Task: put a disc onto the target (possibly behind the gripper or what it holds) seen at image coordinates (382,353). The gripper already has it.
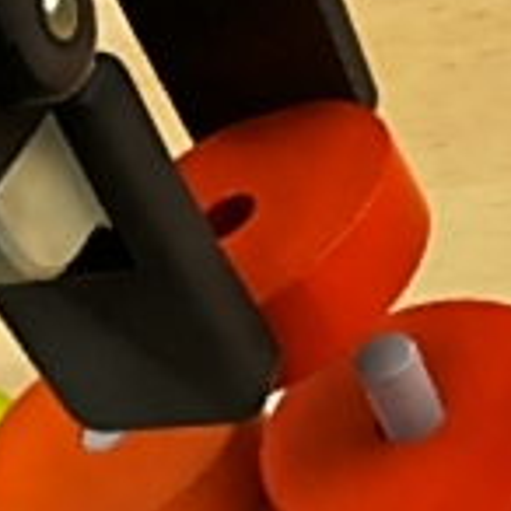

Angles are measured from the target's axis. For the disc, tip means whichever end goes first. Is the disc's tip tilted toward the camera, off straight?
Yes.
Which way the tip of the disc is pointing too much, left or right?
It points too much to the right.
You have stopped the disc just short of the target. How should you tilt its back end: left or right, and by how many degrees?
Right, 5.7°
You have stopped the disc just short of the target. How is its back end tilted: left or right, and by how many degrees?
Left, 5.7°
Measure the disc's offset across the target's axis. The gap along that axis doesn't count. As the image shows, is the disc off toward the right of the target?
No
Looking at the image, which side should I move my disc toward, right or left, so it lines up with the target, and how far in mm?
Right, 7.3 mm
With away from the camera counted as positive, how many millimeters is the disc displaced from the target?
6.9 mm
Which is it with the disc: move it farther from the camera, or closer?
Move it closer to the camera, 6.9 mm.
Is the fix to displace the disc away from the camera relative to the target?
No
